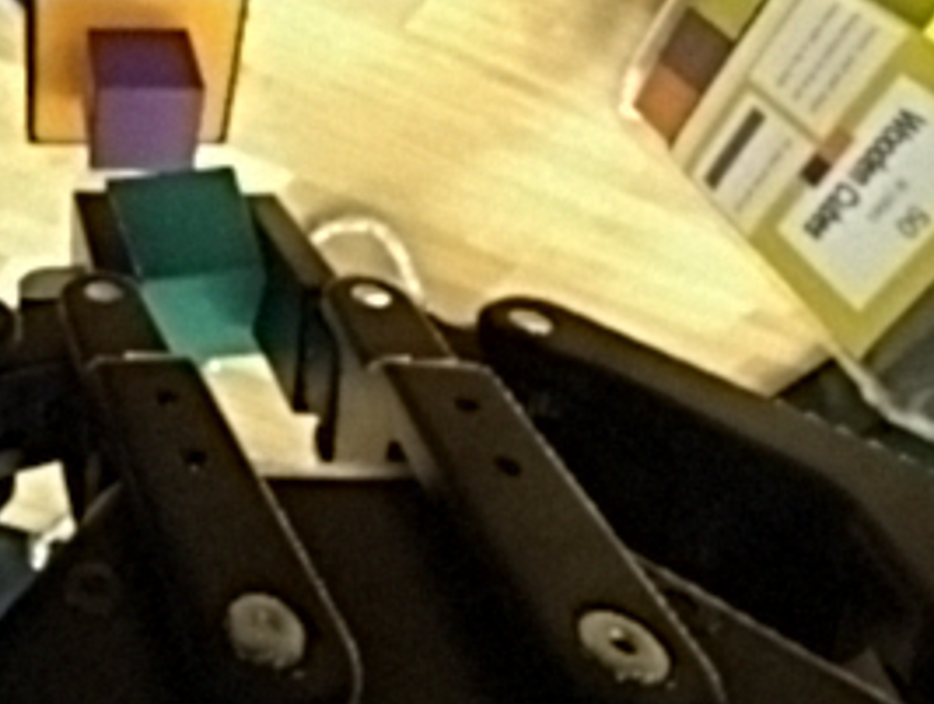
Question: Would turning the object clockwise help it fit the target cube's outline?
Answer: Yes.
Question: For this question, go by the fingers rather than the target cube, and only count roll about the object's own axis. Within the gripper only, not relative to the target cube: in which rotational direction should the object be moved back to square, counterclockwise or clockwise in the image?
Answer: Clockwise
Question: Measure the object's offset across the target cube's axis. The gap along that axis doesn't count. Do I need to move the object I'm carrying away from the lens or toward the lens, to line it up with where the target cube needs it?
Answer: I need to move it away from the lens.
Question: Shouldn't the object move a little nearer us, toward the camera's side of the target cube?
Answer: No
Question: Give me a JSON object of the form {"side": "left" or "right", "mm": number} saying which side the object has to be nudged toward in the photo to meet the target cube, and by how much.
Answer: {"side": "left", "mm": 1.9}
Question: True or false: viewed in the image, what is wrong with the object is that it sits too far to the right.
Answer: True
